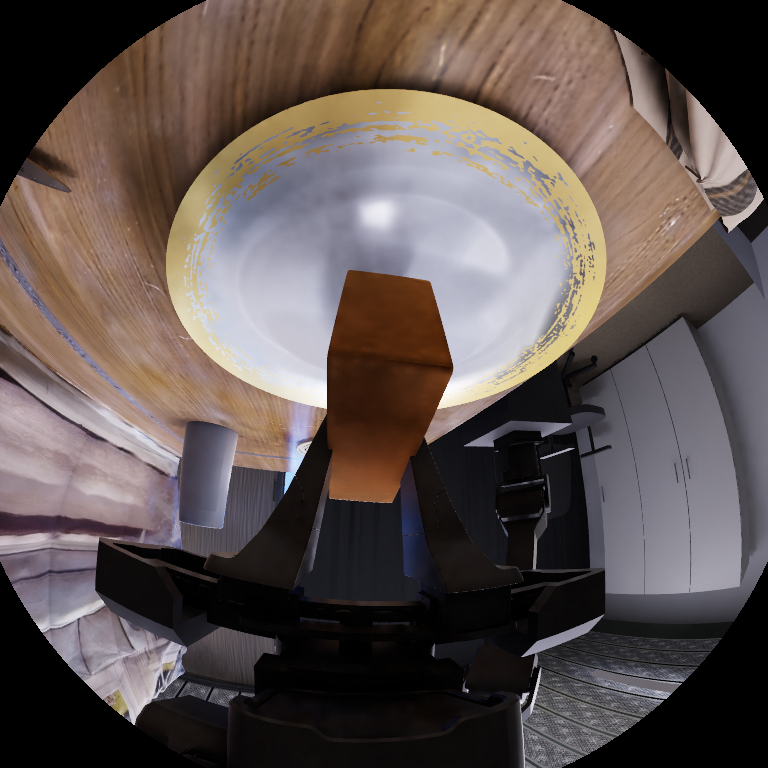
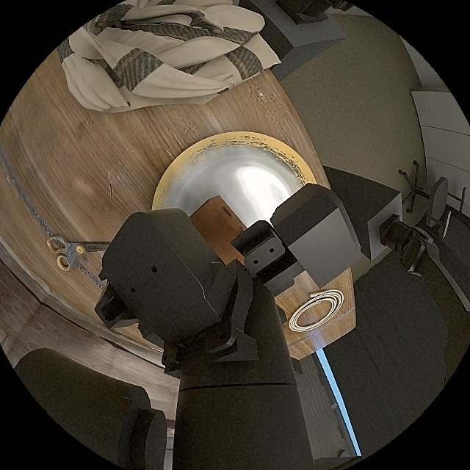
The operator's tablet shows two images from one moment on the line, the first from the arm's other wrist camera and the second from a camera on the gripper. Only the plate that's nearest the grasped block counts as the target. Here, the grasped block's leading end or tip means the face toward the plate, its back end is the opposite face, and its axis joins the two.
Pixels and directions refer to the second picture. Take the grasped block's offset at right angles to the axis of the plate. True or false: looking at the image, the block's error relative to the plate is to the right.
False

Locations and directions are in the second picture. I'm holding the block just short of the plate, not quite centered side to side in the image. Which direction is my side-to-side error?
Leftward.

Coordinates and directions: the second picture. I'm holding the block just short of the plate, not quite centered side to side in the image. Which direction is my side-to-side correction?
Rightward.

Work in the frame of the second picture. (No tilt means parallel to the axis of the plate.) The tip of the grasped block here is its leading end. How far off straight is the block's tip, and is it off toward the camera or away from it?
15°, away from the camera

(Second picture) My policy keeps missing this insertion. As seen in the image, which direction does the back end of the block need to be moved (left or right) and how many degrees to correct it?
Right, 9 degrees

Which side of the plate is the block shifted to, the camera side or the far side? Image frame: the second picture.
The camera side, 6.6 mm.

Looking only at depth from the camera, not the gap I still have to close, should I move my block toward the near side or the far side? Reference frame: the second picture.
Toward the far side.
